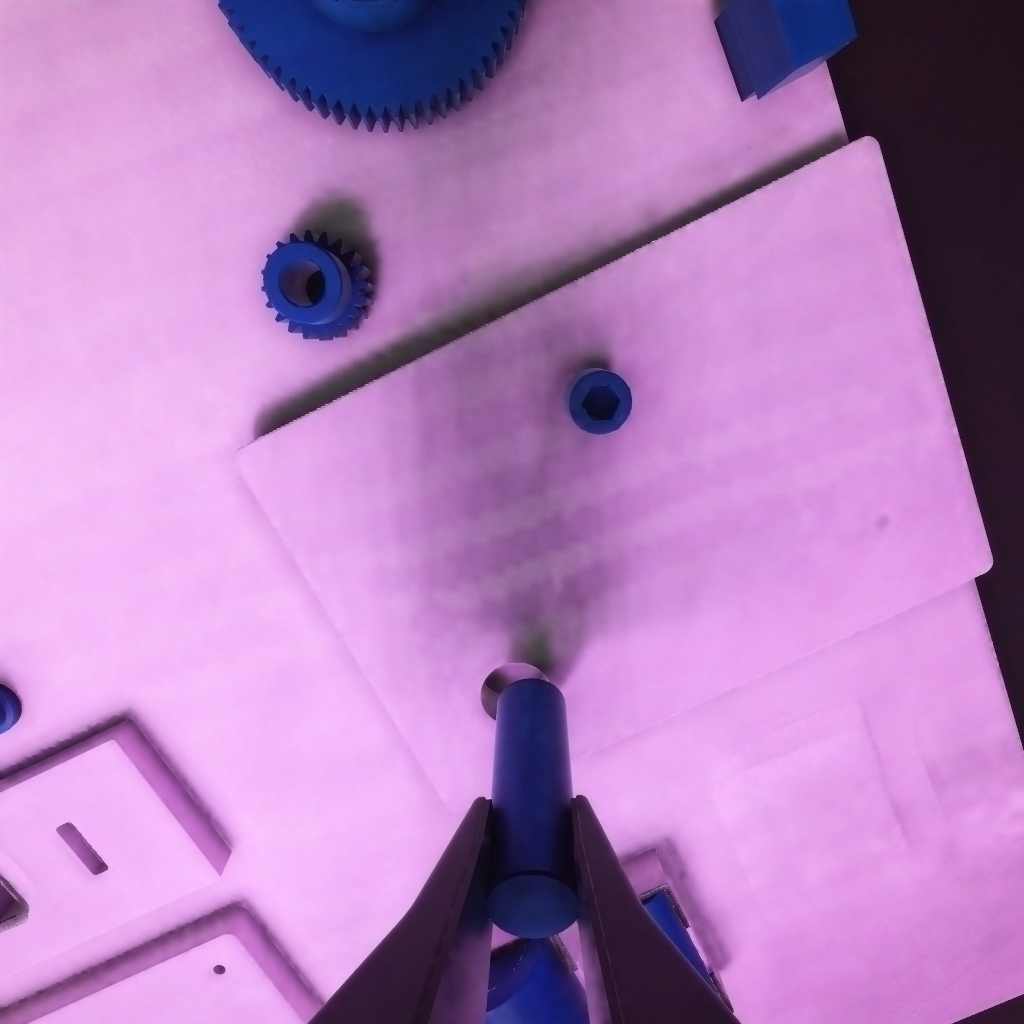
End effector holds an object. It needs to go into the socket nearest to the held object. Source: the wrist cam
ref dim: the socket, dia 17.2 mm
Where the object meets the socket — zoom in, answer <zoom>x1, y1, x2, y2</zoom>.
<zoom>330, 560, 760, 990</zoom>
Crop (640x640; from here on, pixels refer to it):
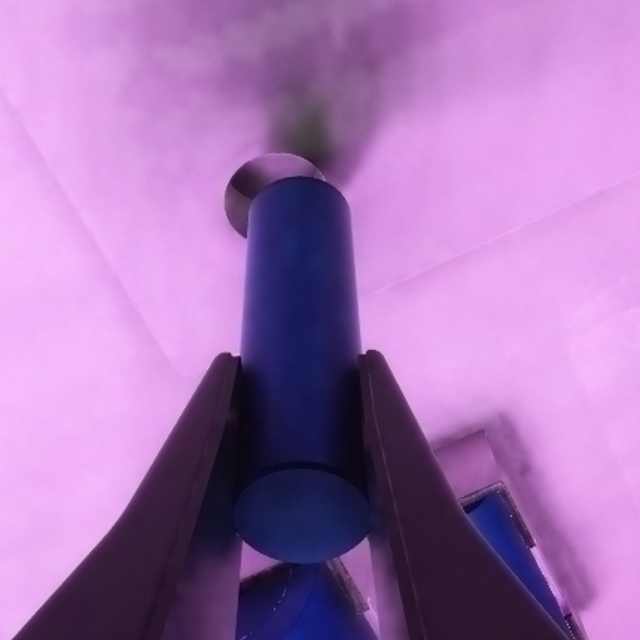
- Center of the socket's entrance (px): [276, 200]
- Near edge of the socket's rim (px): [269, 153]
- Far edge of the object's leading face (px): [306, 256]
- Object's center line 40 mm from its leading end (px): [301, 440]
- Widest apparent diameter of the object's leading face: 102 px
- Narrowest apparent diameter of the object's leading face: 82 px
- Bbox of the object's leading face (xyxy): [249, 174, 350, 256]
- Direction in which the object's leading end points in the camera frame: [0.02, -0.38, 0.92]
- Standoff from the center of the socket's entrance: 9 mm
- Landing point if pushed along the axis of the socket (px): [294, 185]
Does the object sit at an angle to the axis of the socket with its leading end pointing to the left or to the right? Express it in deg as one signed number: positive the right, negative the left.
+6
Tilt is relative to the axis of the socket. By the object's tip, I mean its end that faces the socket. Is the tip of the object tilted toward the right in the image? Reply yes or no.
yes
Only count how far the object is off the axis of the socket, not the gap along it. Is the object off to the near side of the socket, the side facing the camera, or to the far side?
near
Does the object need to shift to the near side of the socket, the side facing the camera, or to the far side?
far
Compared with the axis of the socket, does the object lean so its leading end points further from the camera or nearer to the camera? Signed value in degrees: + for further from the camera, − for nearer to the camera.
-6
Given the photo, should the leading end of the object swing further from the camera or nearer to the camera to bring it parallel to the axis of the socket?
Further
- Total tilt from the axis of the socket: 9°
